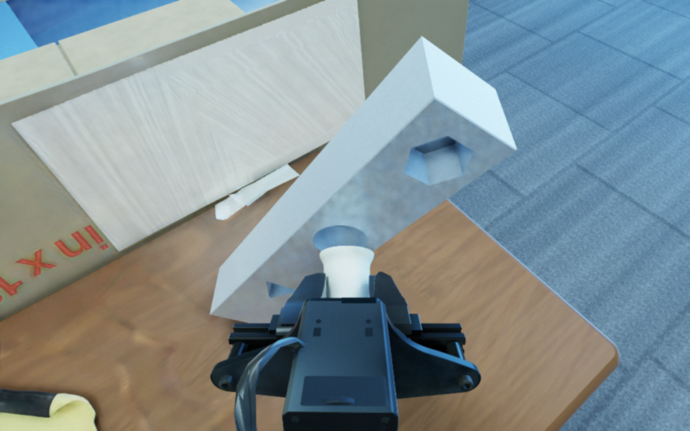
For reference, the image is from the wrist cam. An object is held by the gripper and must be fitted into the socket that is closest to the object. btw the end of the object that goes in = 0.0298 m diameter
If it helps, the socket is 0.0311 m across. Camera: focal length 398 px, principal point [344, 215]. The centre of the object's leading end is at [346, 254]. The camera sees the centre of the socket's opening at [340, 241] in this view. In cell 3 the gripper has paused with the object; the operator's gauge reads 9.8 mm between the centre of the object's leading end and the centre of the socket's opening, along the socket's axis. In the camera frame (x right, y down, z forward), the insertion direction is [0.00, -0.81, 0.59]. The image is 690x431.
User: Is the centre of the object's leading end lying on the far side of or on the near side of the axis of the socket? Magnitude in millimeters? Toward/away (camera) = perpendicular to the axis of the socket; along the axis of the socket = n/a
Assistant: 2.0 mm to the near side
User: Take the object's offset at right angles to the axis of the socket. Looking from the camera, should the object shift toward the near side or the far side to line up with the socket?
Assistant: Far side
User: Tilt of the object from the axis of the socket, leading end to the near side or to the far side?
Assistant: near side
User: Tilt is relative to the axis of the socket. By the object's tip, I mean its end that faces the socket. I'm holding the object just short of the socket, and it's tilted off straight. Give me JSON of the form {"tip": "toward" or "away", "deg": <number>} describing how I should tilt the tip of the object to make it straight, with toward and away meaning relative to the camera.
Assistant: {"tip": "away", "deg": 13}
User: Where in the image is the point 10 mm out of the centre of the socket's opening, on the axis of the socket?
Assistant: [340, 256]
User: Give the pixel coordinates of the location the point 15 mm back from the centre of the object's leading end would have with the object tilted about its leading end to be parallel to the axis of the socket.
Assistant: [346, 278]
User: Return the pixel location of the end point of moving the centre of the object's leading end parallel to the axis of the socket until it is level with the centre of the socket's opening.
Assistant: [346, 239]
